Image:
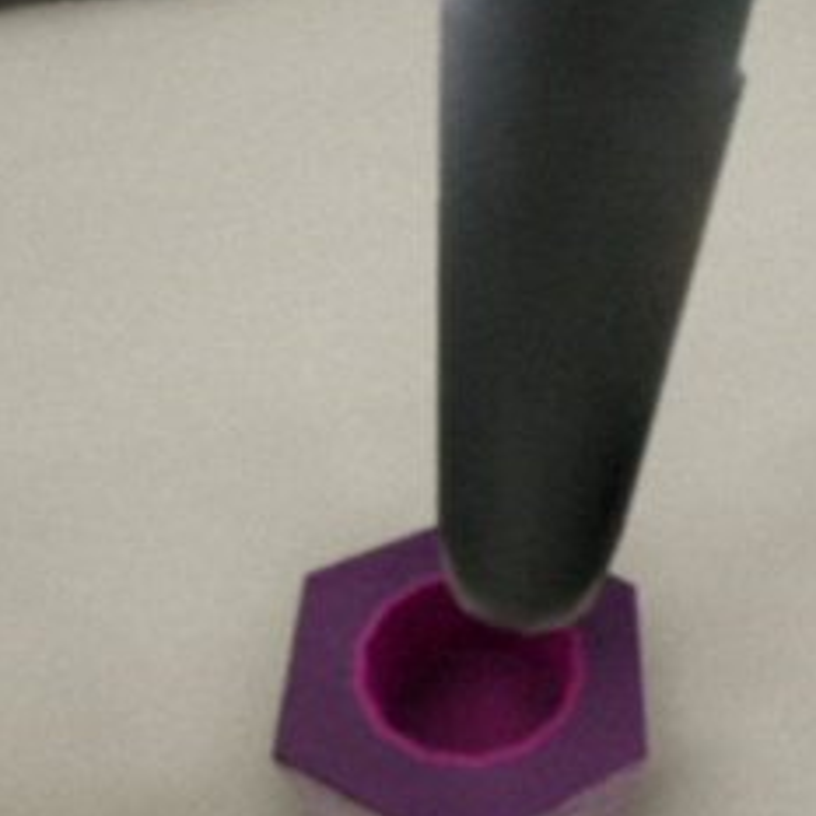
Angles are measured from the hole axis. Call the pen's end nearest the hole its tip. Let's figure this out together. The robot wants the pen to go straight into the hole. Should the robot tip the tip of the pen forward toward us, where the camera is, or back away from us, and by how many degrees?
Back away from us, 6 degrees.
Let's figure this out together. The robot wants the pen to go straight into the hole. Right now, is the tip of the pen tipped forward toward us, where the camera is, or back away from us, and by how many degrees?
Forward toward us, 6 degrees.
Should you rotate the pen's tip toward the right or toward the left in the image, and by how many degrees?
Toward the right, 5°
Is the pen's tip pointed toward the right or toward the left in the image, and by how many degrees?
Toward the left, 5°
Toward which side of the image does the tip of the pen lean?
Left
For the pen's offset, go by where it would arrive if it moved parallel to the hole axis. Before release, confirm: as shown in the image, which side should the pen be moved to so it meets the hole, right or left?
Left
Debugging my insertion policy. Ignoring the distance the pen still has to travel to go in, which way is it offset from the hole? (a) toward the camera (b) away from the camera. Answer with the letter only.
b
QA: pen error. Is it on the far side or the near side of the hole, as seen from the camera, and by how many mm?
Far side, 2 mm
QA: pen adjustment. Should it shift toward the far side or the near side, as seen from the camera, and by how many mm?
Near side, 2 mm
